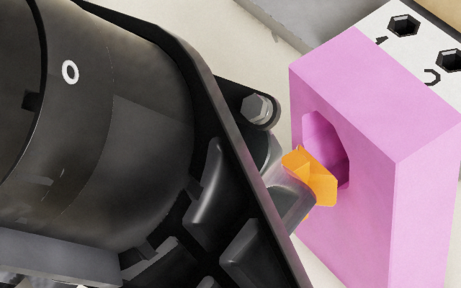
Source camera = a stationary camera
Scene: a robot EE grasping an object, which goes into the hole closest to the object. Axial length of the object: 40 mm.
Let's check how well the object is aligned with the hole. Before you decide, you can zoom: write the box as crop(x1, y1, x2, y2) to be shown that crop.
crop(230, 40, 440, 250)
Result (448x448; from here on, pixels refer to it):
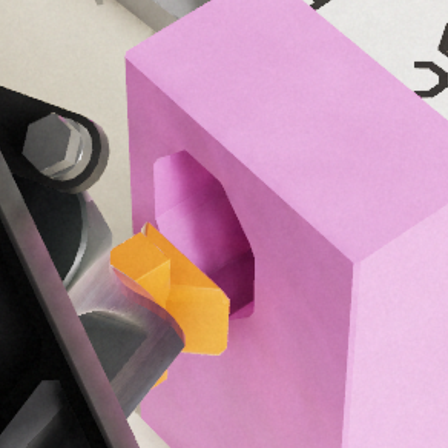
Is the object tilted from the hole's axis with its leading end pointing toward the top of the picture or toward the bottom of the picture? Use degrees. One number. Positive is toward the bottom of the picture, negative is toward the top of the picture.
1
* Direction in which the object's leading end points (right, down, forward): [0.80, -0.47, 0.37]
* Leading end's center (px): (188, 285)
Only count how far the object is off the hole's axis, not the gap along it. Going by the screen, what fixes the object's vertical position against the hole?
Bring it higher
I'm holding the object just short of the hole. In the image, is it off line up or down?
down
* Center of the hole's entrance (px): (203, 238)
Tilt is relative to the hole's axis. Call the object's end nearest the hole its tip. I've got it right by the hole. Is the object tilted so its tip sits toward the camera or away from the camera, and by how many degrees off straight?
Tip away from the camera, 2°
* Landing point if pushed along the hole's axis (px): (204, 274)
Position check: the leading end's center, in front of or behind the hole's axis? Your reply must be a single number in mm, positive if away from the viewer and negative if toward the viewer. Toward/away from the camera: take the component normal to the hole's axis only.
7.1
